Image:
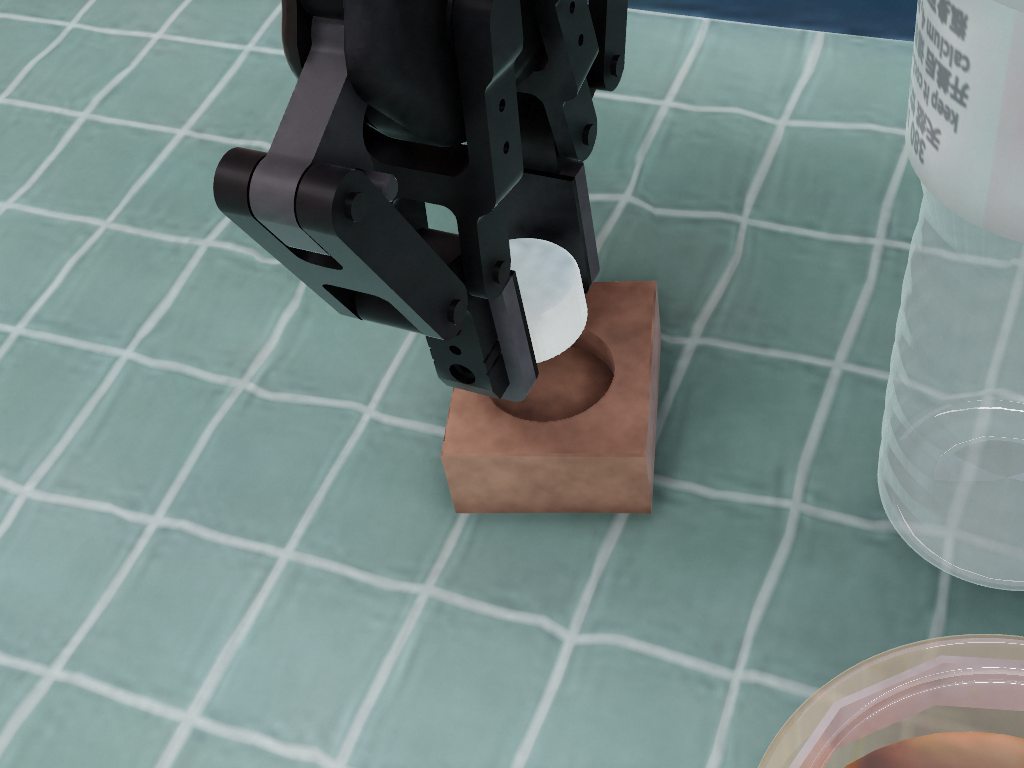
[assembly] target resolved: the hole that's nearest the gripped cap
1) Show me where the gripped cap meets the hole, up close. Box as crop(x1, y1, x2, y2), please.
crop(410, 240, 690, 520)
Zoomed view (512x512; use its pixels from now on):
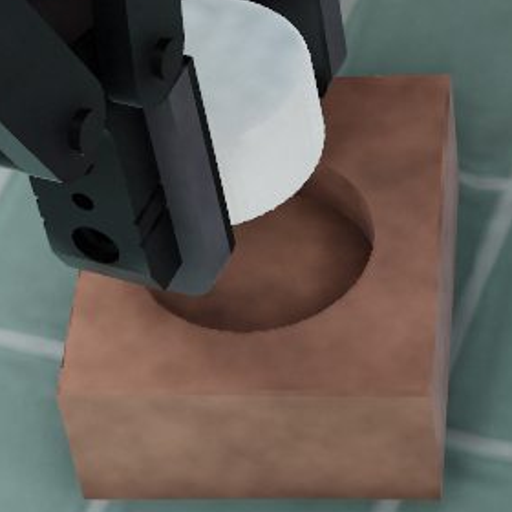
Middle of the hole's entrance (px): (253, 240)
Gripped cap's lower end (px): (209, 146)
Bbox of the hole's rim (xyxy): [135, 153, 374, 332]
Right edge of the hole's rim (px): (372, 219)
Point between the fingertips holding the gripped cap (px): (204, 130)
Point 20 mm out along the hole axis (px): (236, 136)
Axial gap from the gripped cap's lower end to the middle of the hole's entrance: 0.0164 m
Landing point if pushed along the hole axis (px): (224, 230)
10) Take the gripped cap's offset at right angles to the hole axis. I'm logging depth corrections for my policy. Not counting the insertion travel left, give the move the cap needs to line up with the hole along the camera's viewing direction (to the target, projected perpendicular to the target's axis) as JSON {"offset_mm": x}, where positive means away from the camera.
{"offset_mm": -2.6}
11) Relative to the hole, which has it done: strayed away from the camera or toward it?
away
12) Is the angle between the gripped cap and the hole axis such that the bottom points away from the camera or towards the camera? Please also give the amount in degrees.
1.0° towards
